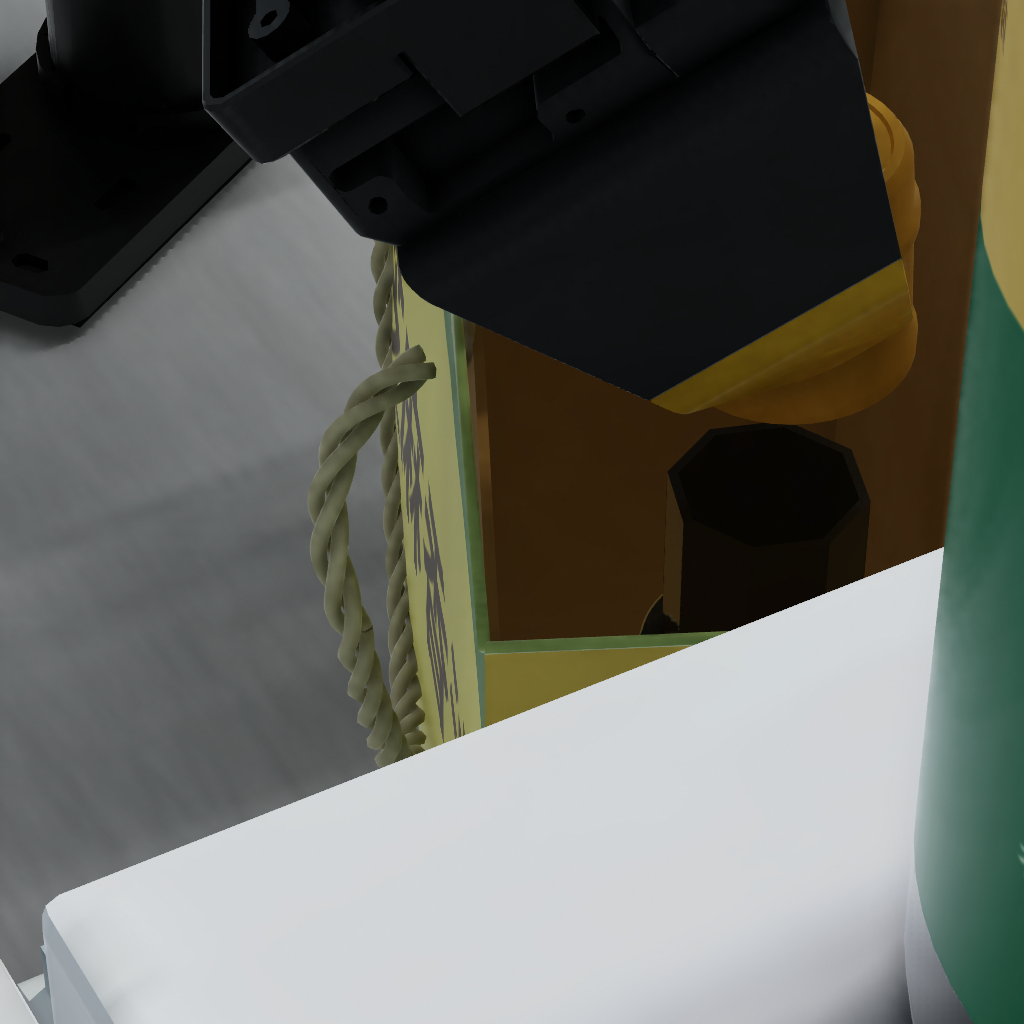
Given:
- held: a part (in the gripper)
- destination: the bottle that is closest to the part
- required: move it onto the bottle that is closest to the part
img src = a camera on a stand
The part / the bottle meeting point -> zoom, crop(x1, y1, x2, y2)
crop(524, 120, 1024, 620)
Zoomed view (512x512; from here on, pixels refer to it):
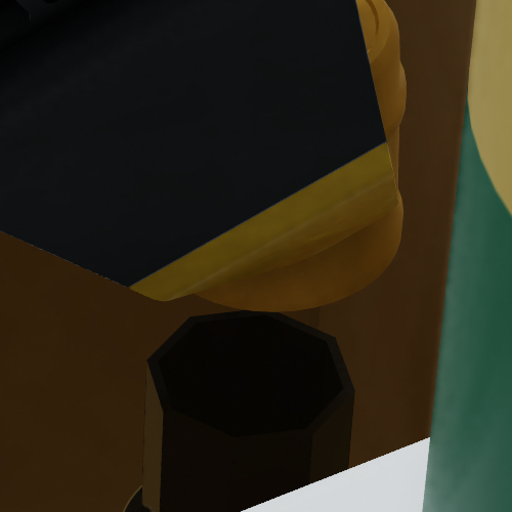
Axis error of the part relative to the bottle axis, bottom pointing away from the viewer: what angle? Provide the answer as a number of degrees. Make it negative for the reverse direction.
+1
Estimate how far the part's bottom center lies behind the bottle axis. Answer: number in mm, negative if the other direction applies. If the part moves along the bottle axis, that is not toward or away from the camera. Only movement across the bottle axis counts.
+7
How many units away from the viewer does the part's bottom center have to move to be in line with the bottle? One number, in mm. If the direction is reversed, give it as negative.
-7
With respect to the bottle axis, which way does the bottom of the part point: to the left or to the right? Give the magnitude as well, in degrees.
right, 3°
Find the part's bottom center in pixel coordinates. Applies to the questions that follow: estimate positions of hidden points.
[274, 228]
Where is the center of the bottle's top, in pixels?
[250, 374]
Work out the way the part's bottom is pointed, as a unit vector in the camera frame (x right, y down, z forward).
[0.06, 0.74, 0.68]
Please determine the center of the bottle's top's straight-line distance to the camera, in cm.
51.2 cm
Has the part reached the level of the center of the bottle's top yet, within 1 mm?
no
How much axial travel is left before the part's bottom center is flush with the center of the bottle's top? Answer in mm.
20 mm
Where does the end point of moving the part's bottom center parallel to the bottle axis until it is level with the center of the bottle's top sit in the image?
[267, 343]
